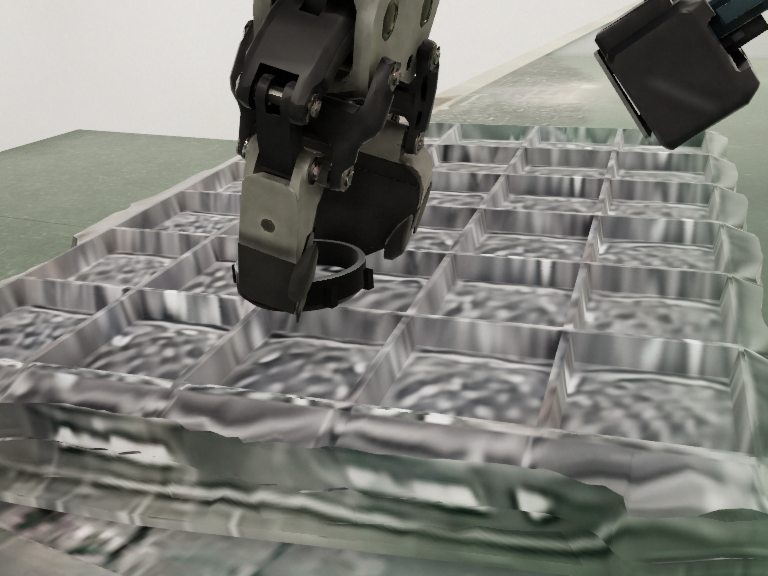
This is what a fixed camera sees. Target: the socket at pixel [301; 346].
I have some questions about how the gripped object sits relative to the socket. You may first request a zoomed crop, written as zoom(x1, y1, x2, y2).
zoom(100, 190, 450, 540)
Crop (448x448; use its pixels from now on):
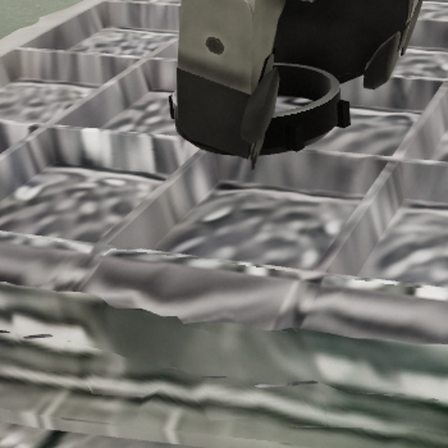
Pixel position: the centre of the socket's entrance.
x=258, y=200
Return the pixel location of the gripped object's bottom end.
x=259, y=128
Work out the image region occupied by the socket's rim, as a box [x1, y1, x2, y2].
[106, 144, 389, 271]
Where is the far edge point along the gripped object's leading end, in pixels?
x=257, y=102
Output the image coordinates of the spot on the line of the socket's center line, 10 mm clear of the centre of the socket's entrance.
x=255, y=166
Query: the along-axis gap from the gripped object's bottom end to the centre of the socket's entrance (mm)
12.2 mm
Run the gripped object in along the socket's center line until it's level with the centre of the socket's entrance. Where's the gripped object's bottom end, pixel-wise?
x=262, y=167
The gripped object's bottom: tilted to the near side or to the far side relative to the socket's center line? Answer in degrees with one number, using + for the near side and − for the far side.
1.1
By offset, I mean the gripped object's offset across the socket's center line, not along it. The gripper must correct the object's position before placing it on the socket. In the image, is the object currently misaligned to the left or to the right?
To the right
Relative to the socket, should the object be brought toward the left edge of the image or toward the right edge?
It should be brought toward the left edge.
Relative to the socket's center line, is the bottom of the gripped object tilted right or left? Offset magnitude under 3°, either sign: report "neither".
neither
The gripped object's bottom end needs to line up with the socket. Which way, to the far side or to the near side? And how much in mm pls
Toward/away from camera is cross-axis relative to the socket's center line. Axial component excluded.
Near side, 21.4 mm
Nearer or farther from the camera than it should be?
farther
